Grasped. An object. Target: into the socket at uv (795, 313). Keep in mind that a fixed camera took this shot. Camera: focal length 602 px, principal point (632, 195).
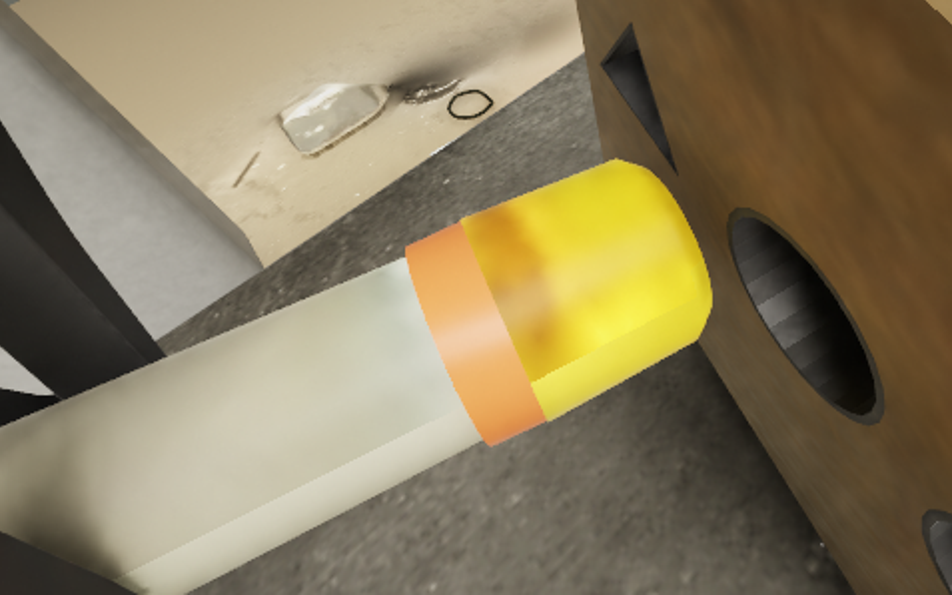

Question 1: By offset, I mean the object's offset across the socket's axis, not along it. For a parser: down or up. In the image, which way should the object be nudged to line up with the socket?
down

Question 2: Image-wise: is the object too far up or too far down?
Too far up

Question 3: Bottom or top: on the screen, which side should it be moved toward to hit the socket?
bottom

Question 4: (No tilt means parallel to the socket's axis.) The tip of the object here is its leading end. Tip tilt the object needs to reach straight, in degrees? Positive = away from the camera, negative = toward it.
-5°

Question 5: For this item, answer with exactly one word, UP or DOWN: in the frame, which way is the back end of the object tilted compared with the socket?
UP

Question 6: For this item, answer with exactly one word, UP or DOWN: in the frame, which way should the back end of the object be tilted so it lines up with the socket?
DOWN

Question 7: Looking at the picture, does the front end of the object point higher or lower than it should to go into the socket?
lower

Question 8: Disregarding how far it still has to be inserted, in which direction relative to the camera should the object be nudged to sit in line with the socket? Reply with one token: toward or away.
toward
